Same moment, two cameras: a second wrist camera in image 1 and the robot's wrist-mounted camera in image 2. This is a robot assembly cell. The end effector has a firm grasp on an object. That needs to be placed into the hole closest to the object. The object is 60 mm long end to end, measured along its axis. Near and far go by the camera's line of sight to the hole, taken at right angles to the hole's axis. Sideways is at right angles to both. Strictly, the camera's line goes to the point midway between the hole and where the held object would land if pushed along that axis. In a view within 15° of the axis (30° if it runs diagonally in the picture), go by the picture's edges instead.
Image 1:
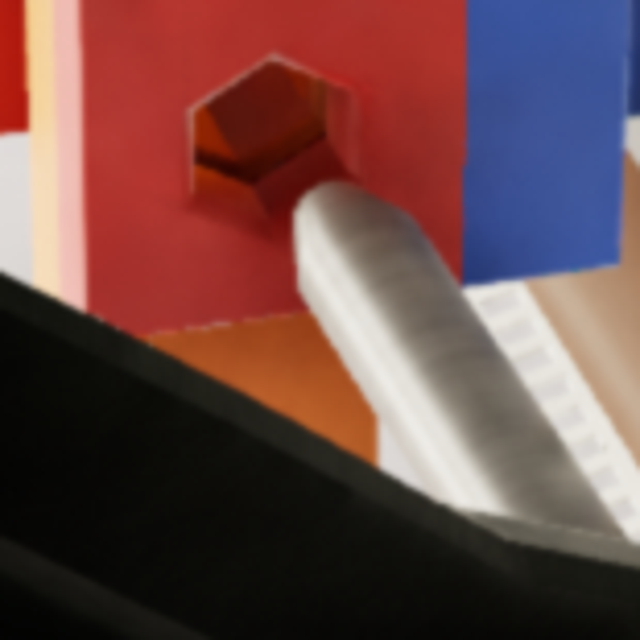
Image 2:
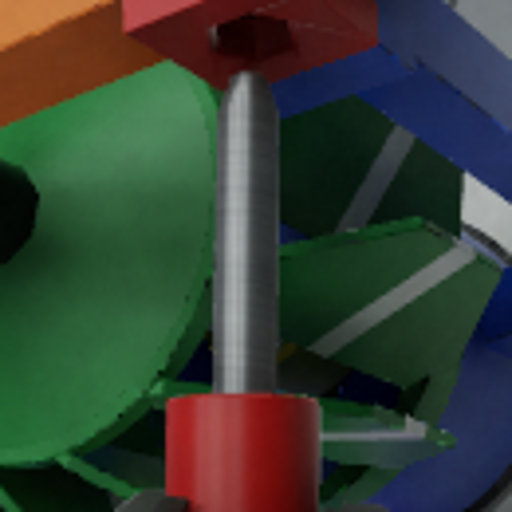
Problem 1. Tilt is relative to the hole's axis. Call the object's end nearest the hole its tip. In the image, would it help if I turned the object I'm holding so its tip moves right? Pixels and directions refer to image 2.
No
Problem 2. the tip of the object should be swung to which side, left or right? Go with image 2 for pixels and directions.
left
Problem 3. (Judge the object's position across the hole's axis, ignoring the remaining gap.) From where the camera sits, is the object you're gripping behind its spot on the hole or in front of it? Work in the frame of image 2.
Behind
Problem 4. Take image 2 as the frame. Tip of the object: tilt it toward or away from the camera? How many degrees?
Away, 10°
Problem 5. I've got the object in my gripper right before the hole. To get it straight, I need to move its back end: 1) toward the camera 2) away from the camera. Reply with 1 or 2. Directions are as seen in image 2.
1
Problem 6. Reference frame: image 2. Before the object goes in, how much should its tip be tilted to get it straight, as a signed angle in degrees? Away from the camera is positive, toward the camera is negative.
+10°
